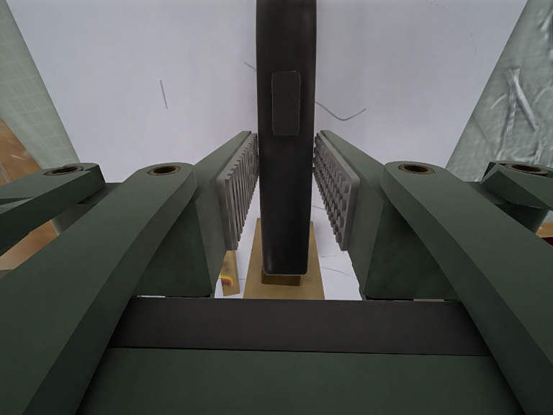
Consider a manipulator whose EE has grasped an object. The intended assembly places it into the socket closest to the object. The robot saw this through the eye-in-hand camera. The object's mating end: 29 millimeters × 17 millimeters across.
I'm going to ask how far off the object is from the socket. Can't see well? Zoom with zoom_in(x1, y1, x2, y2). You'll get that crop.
zoom_in(160, 70, 400, 310)
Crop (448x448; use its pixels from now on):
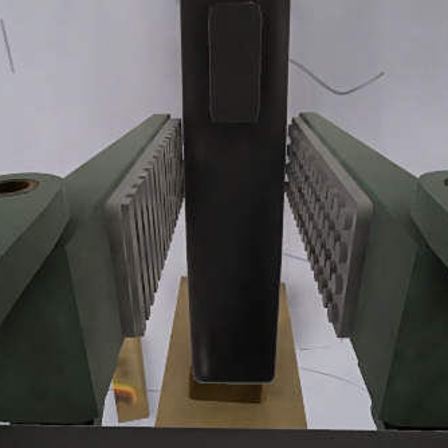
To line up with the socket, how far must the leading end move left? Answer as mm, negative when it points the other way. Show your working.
Leading end at (233, 368), socket at (227, 382)
Gap along the axis ≈ 9.5 mm
Pushed straight in, it lands at (231, 386)
Its miss has a component of 5.0 px right
Scale that way ≈ 2.66 px/mm
Offset = 5.0 / 2.66 = 1.9 mm
Answer: 1.9
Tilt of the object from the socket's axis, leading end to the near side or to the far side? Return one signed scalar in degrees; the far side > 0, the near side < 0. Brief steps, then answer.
Leading end at (233, 368)
50 mm back along its center line: (233, 243)
If it were straight, that would be at (244, 253)
The difference has a component of 10.7 px to the far side
At about 1.78 px/mm, that's 10.7 / 1.78 = 6.0 mm
Its back end leans asin(6.0 / 50) = 7° that way, so its leading end points to the near side
Answer: -7
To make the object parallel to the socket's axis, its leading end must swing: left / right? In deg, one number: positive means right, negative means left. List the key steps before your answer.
Leading end at (233, 368)
50 mm back along its center line: (233, 243)
If it were straight, that would be at (244, 253)
The difference has a component of 11.9 px left
At about 3.29 px/mm, that's 11.9 / 3.29 = 3.6 mm
Its back end leans asin(3.6 / 50) = 4° that way, so its leading end points right
Answer: -4
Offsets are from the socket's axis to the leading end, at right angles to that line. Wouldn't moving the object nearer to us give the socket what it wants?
No
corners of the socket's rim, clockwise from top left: (190, 362), (264, 366), (267, 404), (185, 399)
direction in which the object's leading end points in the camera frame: [0.02, 0.89, 0.45]
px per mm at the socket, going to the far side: 2.1
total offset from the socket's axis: 2.4 mm
